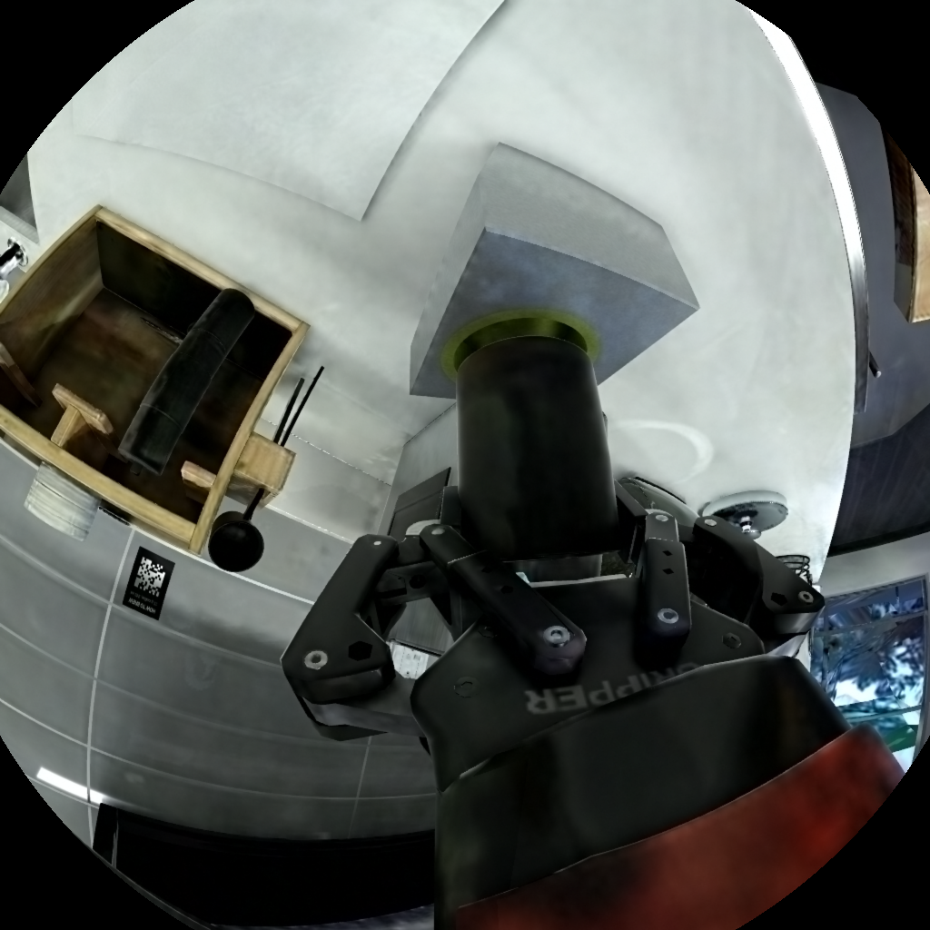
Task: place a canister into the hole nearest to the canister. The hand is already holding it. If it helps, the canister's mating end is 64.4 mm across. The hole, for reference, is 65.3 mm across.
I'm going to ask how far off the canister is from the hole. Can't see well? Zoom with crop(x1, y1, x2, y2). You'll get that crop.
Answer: crop(340, 230, 720, 610)
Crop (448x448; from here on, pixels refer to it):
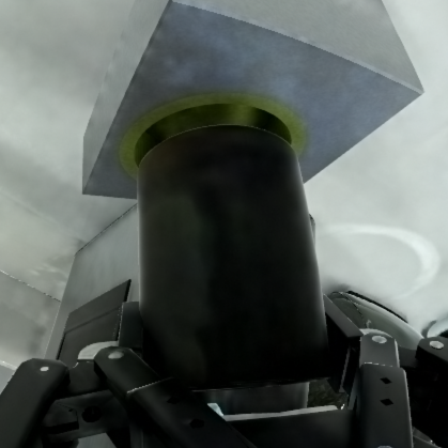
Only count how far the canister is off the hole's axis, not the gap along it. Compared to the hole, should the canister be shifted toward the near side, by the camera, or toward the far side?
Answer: Toward the far side, 3 mm.
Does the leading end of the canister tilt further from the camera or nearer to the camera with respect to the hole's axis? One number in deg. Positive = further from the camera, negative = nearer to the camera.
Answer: 0.7
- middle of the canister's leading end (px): [217, 169]
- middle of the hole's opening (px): [213, 152]
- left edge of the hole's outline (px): [135, 163]
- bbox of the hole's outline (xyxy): [133, 103, 291, 189]
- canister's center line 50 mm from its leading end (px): [230, 292]
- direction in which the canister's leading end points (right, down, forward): [-0.04, -0.96, 0.29]
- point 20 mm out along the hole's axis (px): [218, 196]
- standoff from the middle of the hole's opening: 9 mm
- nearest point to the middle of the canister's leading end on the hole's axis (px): [215, 172]
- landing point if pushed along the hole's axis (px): [214, 149]
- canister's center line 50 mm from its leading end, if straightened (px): [231, 292]
